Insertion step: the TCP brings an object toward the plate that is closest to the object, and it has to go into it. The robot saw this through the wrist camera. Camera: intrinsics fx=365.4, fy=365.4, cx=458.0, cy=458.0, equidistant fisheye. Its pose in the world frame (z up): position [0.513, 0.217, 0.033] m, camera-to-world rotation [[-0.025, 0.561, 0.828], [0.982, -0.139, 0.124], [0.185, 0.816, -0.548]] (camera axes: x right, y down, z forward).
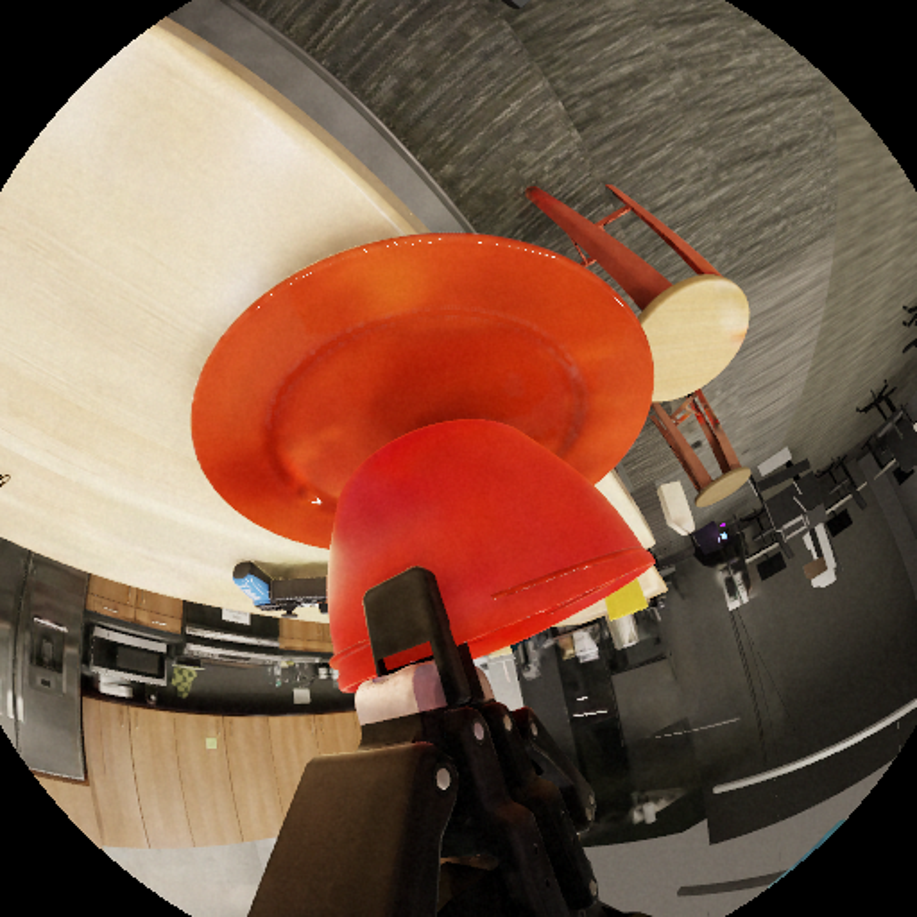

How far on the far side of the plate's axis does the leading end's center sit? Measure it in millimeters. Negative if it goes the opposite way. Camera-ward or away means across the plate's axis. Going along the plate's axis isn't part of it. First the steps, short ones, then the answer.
Leading end at [440, 484], plate at [432, 471]
Gap along the axis ≈ 16.6 mm
Pushed straight in, it lands at [435, 457]
Its miss has a component of 13.4 px towards the camera
Scale that way ≈ 1.01 px/mm
Offset = 13.4 / 1.01 = 13.3 mm
Answer: -13.3
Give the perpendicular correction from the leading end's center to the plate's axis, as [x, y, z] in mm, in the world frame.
[13.4, -2.0, 0.0]
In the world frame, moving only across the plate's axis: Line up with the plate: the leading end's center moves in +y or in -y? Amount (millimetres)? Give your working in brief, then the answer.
Move right ≈ -2.9 mm, along [-0.07, 1.00, 0.00]
Move away from the camera ≈ 13.2 mm, along [1.00, 0.07, 0.00]
y: -2.9 × 1.0 + 13.2 × 0.07 = -2.0 mm
Answer: 2.0 mm -y
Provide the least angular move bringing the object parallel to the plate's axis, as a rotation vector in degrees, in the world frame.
[9, 1, 0]
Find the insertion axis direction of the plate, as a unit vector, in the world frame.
[0.00, 0.00, -1.00]
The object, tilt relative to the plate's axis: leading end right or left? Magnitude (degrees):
9° left
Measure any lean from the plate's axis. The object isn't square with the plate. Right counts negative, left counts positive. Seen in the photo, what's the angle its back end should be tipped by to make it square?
9°
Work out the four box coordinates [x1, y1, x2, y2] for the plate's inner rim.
[202, 253, 642, 553]
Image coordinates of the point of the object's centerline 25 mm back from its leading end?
[457, 527]
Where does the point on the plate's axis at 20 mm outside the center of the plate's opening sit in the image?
[438, 503]
